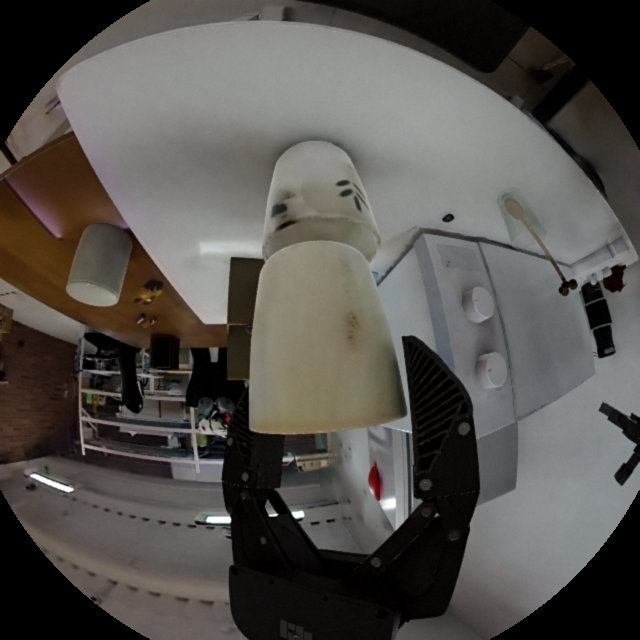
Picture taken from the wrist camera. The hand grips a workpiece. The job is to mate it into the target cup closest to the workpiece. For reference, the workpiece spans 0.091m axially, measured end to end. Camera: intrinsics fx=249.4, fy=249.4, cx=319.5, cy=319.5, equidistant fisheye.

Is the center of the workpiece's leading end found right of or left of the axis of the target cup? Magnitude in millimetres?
5.8 mm left
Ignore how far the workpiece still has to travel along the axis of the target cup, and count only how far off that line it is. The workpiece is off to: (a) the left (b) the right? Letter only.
a
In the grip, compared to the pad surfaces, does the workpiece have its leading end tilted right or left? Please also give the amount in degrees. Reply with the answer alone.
0.8 deg right
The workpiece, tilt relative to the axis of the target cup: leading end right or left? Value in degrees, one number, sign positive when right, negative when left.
-0.6
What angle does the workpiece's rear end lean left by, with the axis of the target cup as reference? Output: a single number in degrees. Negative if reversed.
-0.6
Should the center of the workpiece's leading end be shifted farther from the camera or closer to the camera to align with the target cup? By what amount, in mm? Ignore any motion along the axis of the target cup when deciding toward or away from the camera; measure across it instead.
8.1 mm farther
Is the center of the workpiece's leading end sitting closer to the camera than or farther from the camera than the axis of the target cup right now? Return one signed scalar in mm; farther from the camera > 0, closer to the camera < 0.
-8.1
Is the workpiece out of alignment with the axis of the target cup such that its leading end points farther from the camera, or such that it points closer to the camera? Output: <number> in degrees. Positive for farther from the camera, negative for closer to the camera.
4.0
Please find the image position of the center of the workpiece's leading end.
[314, 271]
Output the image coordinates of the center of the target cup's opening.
[322, 254]
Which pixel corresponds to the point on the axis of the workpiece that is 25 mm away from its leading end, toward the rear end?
[318, 308]
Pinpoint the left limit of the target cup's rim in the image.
[267, 259]
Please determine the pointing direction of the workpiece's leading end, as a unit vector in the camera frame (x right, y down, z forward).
[-0.09, -0.93, 0.35]
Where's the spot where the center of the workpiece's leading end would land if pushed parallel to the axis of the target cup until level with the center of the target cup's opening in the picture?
[313, 248]
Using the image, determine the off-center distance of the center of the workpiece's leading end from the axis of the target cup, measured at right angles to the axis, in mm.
10.0
